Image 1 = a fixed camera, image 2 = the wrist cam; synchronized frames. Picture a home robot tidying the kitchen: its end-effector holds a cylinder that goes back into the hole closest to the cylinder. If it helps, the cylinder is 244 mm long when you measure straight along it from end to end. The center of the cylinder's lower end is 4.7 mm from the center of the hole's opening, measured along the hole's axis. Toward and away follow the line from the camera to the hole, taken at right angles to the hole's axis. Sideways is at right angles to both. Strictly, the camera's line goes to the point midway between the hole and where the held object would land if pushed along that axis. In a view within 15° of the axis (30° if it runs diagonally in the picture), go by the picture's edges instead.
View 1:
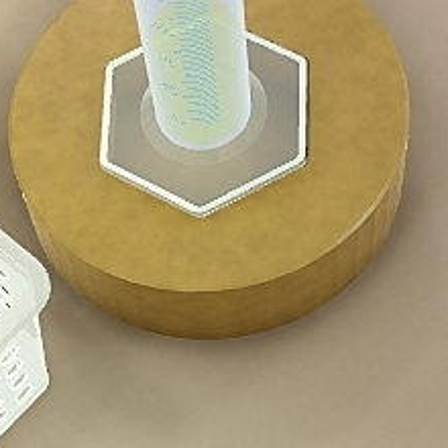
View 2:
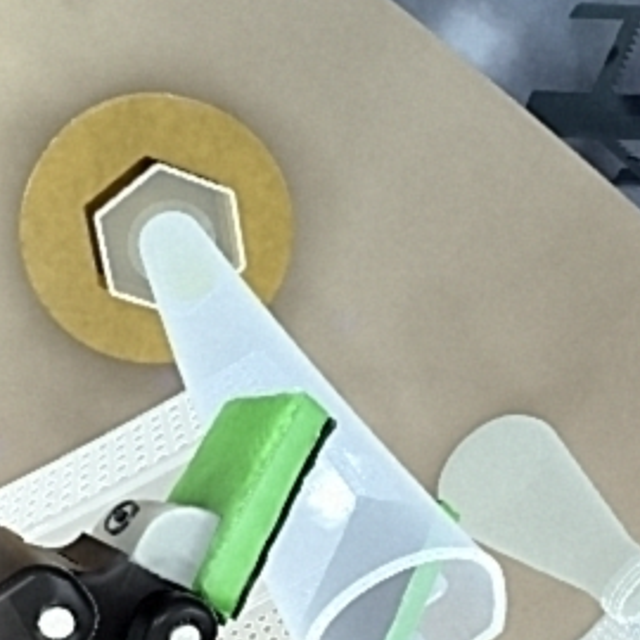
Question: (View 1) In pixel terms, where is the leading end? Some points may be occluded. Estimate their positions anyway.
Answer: (204, 116)

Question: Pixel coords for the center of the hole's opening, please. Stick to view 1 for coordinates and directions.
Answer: (205, 110)

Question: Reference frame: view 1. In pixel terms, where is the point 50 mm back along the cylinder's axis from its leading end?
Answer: (192, 26)

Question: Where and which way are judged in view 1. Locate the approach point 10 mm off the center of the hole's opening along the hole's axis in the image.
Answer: (203, 93)

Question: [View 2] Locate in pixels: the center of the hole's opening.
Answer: (159, 235)

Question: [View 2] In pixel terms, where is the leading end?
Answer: (170, 241)

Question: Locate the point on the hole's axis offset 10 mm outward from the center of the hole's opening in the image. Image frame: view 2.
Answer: (161, 240)

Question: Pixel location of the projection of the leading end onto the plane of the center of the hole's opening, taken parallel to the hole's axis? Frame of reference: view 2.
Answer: (169, 239)

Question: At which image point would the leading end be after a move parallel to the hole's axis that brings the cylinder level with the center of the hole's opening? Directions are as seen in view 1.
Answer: (205, 124)

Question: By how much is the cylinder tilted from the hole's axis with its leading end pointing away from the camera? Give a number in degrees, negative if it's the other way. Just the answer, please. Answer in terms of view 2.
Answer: -1

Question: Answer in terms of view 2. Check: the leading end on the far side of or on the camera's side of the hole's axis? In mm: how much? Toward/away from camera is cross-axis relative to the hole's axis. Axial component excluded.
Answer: far side, 4 mm

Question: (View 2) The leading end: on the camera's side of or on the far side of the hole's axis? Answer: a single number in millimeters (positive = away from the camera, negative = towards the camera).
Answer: 4
